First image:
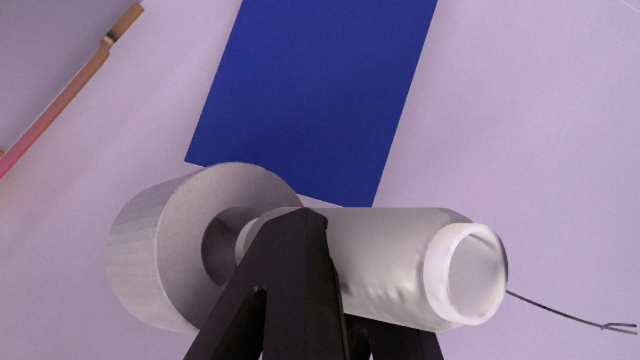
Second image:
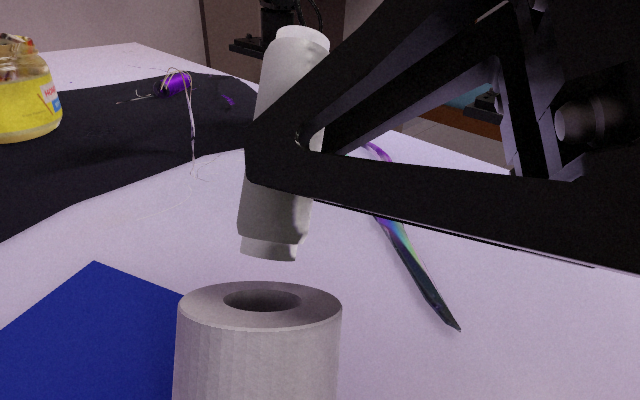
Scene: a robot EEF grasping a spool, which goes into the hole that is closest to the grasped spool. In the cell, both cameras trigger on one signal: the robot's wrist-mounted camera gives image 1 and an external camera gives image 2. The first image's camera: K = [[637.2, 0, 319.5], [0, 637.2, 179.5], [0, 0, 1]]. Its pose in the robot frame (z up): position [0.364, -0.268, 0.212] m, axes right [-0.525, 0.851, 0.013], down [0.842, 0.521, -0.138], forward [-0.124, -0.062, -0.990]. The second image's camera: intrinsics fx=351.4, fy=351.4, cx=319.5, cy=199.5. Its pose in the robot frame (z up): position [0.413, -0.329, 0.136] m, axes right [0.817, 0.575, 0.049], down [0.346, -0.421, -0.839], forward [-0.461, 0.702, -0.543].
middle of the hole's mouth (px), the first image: [241, 249]
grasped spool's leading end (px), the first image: [264, 250]
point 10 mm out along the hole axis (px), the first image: [262, 248]
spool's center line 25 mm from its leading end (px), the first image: [334, 257]
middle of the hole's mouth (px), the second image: [263, 299]
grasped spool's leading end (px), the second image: [267, 256]
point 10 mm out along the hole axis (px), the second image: [265, 260]
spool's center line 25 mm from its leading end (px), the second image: [283, 161]
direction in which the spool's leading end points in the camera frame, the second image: [-0.16, 0.99, -0.05]
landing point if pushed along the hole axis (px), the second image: [264, 299]
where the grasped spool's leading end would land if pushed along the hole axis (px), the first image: [240, 251]

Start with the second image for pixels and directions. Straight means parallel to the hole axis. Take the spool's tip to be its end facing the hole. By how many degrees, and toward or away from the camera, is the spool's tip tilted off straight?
2 degrees, toward the camera.

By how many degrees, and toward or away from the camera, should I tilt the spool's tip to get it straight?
2 degrees, away from the camera.

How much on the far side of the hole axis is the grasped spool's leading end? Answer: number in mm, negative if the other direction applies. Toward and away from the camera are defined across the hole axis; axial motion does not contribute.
-0.4

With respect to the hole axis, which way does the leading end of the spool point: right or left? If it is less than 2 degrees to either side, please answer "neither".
left

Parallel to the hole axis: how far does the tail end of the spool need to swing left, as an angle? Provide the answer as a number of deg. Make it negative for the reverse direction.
6
